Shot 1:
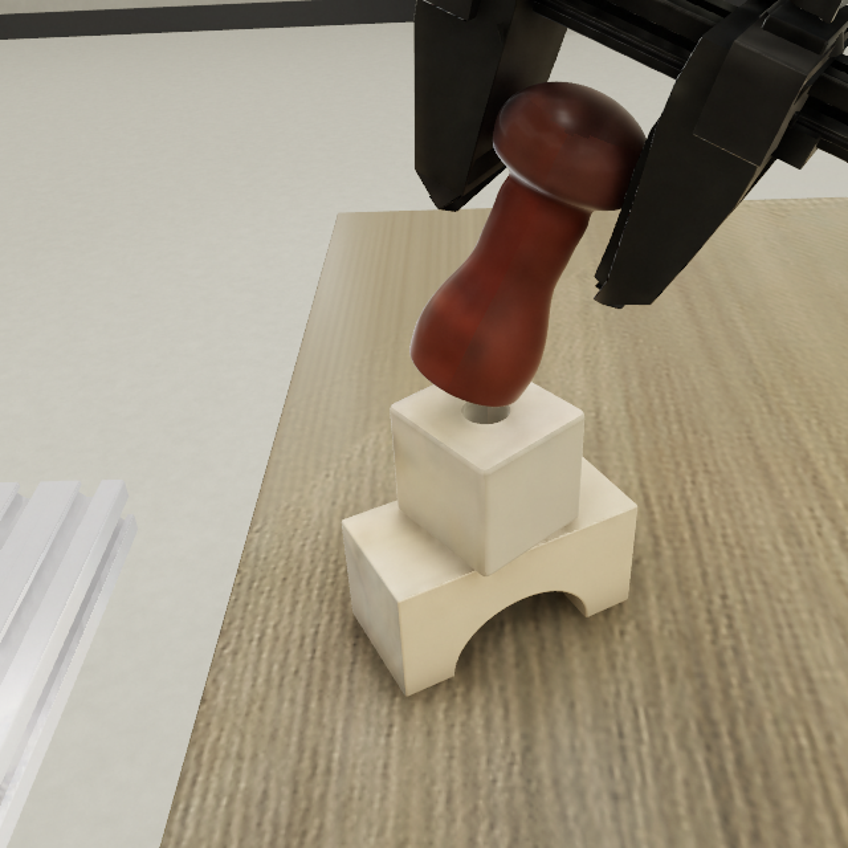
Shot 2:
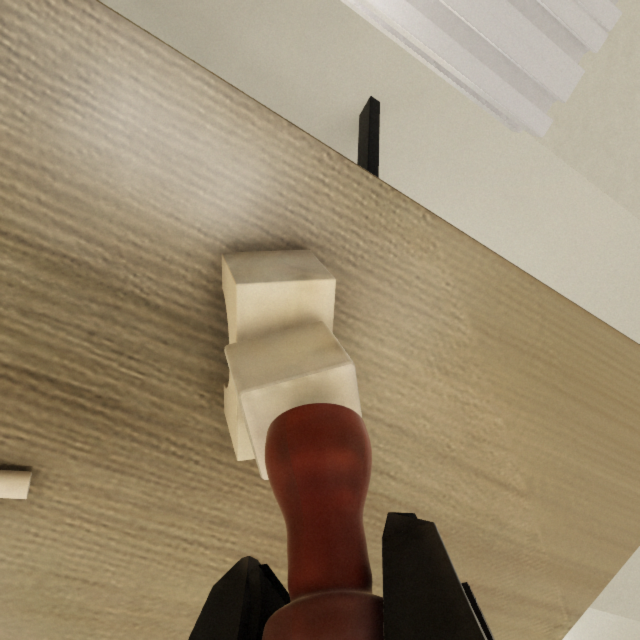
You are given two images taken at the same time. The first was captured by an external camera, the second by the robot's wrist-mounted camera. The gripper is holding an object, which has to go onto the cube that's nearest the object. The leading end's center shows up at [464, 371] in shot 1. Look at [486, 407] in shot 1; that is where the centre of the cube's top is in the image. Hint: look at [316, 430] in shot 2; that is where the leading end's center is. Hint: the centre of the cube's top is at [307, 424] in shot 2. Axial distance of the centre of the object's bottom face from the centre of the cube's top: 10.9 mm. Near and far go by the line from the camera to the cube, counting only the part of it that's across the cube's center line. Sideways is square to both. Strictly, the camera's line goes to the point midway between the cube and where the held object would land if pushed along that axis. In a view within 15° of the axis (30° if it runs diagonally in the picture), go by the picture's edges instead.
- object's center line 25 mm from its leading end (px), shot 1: [517, 261]
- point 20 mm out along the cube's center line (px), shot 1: [485, 321]
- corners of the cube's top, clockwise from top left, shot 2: [238, 394], [356, 361], [367, 451], [260, 484]
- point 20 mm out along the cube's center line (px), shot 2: [329, 471]
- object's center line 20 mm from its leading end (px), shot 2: [323, 508]
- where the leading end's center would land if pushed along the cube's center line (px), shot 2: [304, 406]
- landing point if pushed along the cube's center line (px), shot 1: [465, 417]

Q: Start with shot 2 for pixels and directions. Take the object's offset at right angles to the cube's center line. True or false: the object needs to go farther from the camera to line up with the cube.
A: True

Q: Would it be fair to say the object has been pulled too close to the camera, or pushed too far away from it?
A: pulled

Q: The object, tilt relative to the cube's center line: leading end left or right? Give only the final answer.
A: right

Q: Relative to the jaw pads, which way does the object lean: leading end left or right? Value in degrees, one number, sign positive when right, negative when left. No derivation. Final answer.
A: +2

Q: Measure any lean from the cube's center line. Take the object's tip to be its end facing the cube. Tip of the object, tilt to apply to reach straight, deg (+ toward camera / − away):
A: -17°

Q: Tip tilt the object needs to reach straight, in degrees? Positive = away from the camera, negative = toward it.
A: +17°

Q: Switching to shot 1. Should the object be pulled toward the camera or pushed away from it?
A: pushed
